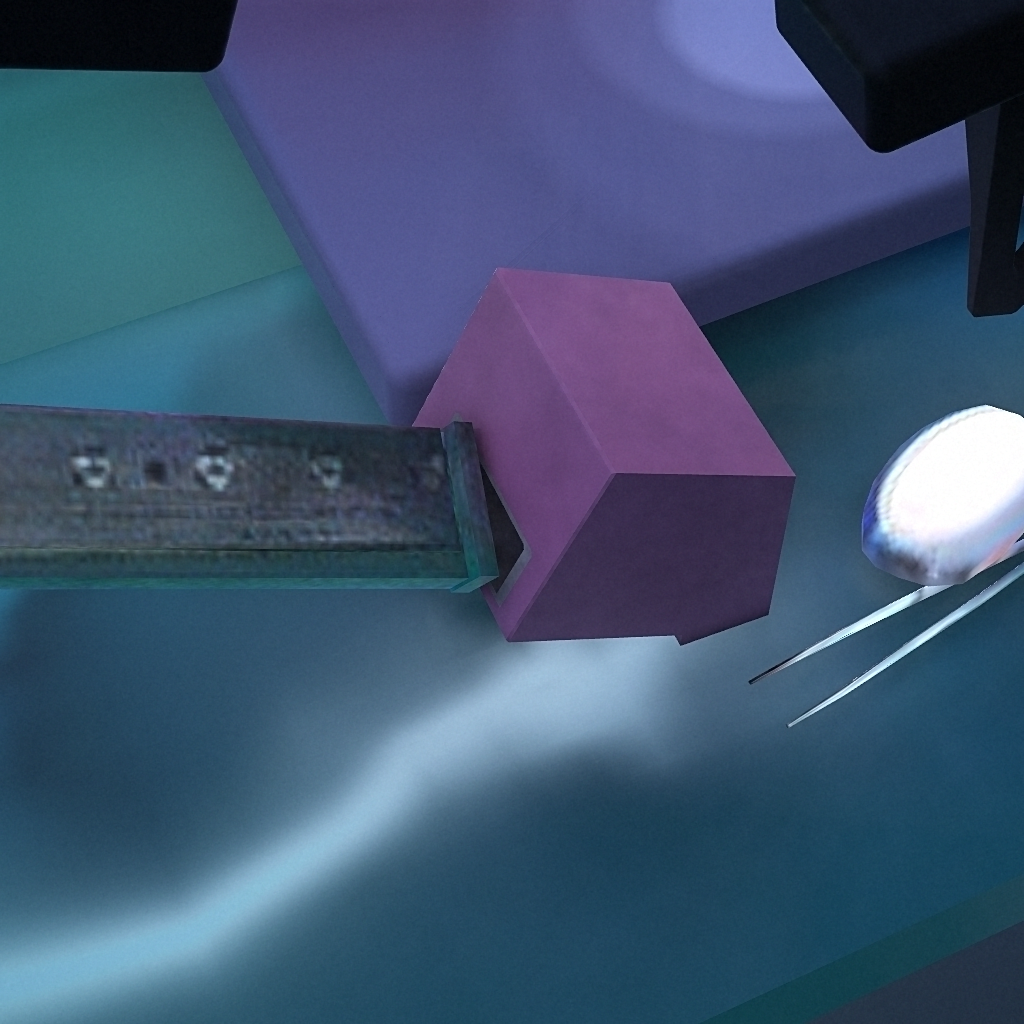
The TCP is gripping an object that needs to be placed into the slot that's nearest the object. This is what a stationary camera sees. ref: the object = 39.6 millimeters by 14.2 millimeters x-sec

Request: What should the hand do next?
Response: Roll the object 24 degrees counterclockwise, as seen from its back end. Then slide it straight in.
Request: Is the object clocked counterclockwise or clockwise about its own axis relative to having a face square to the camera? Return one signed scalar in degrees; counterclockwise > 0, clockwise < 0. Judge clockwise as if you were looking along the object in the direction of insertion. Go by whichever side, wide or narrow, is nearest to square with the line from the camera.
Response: 20
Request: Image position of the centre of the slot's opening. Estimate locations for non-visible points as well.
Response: (477, 507)
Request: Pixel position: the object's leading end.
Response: (471, 506)
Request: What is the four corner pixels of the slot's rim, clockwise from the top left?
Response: (459, 422), (525, 547), (496, 593), (433, 469)
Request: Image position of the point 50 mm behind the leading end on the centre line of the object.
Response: (292, 501)
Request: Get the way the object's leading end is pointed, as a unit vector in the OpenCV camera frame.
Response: [0.81, 0.02, 0.58]
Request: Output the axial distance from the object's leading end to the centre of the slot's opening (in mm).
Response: 2.1 mm
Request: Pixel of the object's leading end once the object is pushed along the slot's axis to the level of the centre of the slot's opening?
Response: (478, 506)
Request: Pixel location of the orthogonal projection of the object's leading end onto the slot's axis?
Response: (470, 507)
